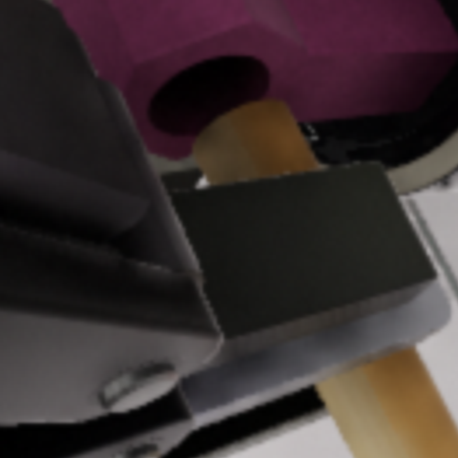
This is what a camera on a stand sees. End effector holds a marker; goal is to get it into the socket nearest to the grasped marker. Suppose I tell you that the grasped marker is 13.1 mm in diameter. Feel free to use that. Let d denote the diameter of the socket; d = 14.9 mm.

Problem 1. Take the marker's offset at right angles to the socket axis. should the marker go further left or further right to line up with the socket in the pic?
further left

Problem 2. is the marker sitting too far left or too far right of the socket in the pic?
too far right

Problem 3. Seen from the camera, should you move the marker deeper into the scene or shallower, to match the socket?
Shallower

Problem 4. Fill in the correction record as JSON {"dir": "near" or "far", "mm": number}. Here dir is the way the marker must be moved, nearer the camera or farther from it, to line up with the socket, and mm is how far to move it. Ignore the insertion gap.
{"dir": "near", "mm": 8.6}

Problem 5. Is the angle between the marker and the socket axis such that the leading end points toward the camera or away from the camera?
Toward

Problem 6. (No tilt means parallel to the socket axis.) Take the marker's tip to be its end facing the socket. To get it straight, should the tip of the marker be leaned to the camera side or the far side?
Lean it 5° to the far side.

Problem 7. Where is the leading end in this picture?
[241, 131]

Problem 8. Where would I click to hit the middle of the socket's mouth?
[210, 96]

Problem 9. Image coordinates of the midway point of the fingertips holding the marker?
[367, 286]

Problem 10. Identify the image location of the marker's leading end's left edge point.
[193, 155]

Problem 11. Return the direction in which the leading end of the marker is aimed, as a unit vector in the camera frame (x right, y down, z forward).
[-0.47, -0.83, 0.29]

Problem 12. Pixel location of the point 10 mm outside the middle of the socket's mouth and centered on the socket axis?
[241, 167]

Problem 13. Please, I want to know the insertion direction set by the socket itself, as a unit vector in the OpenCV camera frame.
[-0.41, -0.83, 0.37]

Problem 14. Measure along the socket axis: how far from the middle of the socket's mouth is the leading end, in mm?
1.0 mm

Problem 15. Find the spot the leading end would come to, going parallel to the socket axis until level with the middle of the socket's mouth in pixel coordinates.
[238, 125]

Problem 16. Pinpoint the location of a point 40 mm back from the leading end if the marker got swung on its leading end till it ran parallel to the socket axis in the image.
[375, 427]

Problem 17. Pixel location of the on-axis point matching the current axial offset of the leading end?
[213, 103]
